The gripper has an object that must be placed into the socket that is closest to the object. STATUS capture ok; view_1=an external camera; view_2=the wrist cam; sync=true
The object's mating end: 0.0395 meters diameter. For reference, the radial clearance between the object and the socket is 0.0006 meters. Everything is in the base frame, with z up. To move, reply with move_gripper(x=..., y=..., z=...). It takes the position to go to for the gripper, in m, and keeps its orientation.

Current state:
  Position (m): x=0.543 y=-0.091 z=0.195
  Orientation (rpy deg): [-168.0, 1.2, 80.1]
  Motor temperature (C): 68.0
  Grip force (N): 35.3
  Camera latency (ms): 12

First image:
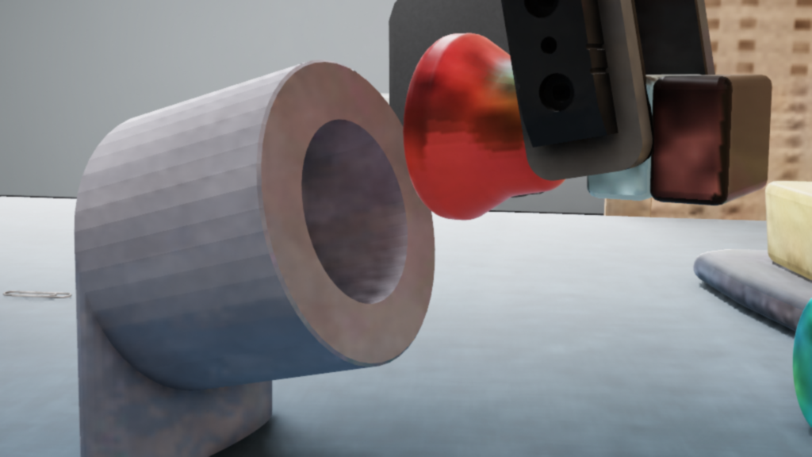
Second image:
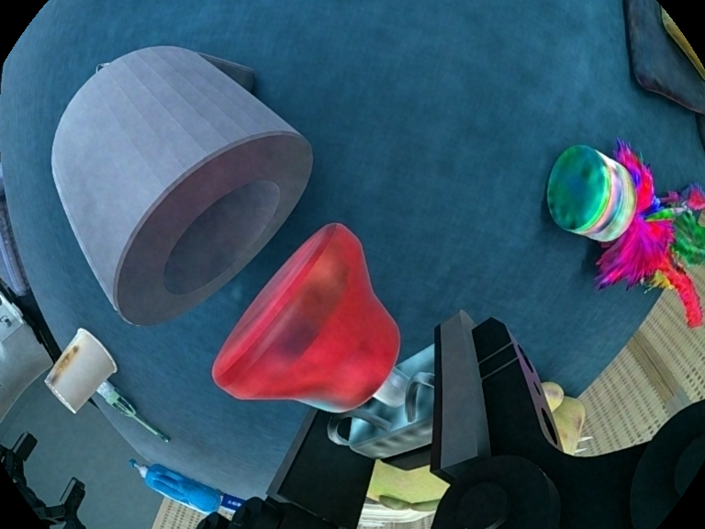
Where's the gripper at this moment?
x=0.543 y=-0.091 z=0.195

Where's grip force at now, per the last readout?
35.3 N

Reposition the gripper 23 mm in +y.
move_gripper(x=0.543, y=-0.068, z=0.195)
